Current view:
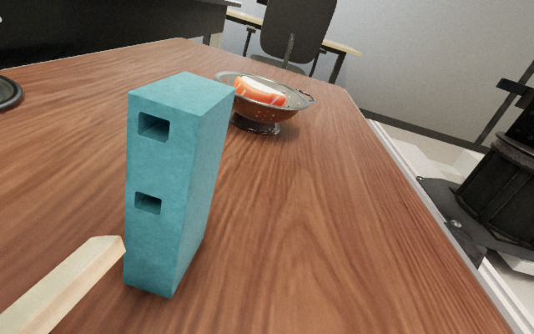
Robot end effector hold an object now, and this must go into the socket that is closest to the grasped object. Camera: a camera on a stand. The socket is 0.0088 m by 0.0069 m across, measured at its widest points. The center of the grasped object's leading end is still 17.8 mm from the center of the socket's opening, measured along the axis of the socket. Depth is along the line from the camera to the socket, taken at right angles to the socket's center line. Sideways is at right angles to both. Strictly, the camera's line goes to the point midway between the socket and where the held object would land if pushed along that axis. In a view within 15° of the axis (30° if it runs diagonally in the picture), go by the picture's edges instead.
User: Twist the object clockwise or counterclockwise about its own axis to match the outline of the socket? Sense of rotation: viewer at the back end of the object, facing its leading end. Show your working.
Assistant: Across its leading end, its midline runs from (108, 233) to (114, 251)
Matched to the socket, that would run from (111, 234) to (111, 250)
So it's rolled about 20° counterclockwise
Answer: Clockwise

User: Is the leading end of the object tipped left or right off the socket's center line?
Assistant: Right

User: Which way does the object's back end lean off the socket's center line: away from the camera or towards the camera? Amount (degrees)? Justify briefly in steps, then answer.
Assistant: If it were straight, the object would be seen about 56° from end-on
It's seen about 54° from end-on
Its back end leans 56 - 54 = 2° towards the camera, so its leading end points away from the camera
Answer: 2° towards
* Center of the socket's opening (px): (147, 203)
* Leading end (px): (111, 242)
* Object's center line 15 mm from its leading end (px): (63, 288)
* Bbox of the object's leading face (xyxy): [95, 233, 126, 252]
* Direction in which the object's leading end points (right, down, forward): [0.17, -0.39, 0.90]
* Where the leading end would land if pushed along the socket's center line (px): (148, 203)
